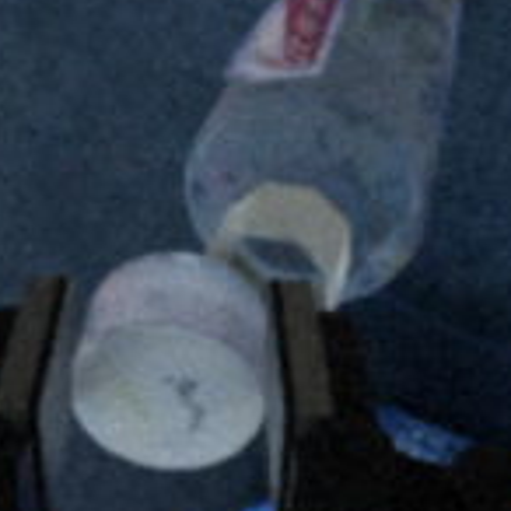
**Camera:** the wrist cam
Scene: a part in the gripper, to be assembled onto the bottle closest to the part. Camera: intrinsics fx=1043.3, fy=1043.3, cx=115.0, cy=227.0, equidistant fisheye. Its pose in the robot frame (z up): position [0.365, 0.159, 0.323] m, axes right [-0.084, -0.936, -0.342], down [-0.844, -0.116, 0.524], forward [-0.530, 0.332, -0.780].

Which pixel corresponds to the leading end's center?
(179, 325)

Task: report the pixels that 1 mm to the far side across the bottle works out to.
4.1

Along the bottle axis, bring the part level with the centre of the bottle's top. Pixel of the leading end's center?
(205, 272)

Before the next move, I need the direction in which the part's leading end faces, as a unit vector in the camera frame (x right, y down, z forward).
[0.15, -0.52, 0.84]

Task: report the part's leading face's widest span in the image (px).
181 px

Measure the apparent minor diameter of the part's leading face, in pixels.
143 px

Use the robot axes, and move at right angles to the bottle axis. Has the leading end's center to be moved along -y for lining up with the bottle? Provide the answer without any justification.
Yes

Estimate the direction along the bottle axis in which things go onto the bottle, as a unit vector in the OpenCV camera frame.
[0.34, -0.52, 0.78]

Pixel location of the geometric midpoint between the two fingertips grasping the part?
(168, 346)

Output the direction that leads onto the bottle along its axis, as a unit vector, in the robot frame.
[0.00, 0.00, -1.00]

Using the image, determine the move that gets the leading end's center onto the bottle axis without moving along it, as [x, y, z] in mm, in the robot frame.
[-2.0, -12.3, 0.0]

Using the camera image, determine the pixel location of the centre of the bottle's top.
(267, 288)

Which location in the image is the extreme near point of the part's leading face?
(207, 254)

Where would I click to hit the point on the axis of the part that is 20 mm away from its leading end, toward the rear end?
(166, 397)

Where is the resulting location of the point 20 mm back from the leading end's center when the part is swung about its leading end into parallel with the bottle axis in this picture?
(143, 396)

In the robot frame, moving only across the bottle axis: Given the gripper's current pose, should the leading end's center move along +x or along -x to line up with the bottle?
-x

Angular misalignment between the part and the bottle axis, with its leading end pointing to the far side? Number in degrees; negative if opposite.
5

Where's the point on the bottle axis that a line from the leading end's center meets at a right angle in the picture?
(245, 343)

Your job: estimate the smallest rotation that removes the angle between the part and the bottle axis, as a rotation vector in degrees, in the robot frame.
[-11, -1, 0]
